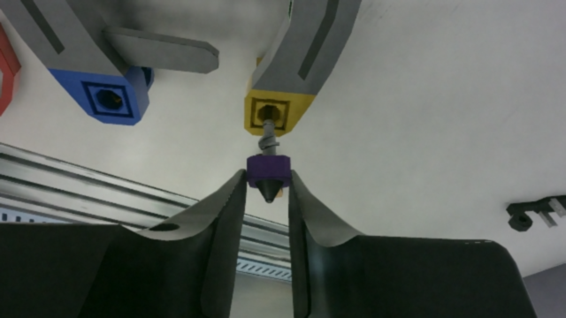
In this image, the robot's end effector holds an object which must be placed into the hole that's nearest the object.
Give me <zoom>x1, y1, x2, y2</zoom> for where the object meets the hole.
<zoom>220, 60, 320, 160</zoom>
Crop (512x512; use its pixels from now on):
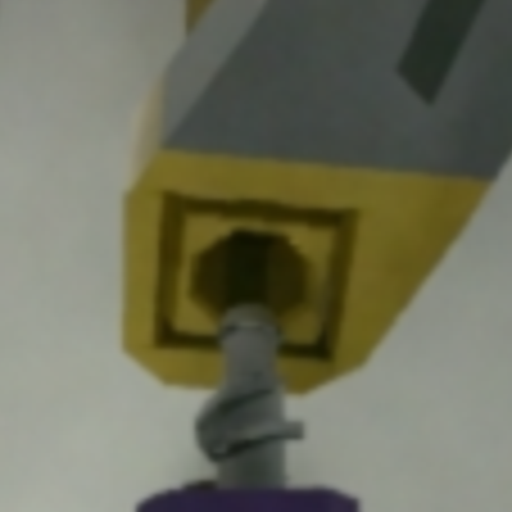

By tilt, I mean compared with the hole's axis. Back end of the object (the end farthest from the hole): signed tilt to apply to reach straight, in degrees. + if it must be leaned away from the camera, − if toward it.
-24°

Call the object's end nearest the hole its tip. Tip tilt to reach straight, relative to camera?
24° away from the camera.

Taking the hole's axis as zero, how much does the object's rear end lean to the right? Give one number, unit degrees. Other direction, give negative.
0
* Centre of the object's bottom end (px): (249, 314)
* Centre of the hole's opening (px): (252, 282)
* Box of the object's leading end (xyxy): [219, 300, 279, 327]
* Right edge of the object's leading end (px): (279, 314)
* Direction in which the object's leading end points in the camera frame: [-0.02, -0.94, 0.34]
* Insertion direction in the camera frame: [-0.04, -0.72, 0.69]
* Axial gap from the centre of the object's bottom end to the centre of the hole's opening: 5 mm
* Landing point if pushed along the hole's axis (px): (249, 284)
